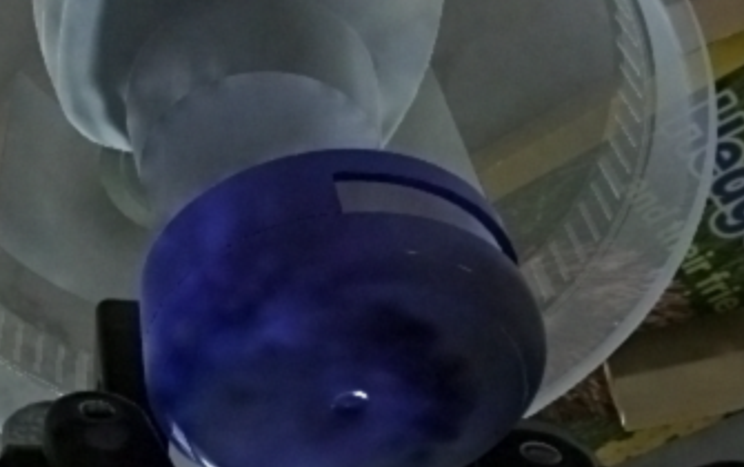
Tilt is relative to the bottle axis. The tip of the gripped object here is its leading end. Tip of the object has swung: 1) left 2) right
1
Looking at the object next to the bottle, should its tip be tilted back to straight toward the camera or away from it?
Its tip should be tilted back away from the camera.
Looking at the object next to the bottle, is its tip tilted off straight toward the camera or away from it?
Its tip is tilted off toward the camera.
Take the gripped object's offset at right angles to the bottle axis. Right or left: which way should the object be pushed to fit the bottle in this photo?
It should be pushed to the left.
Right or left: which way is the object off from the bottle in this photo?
It's off to the right.
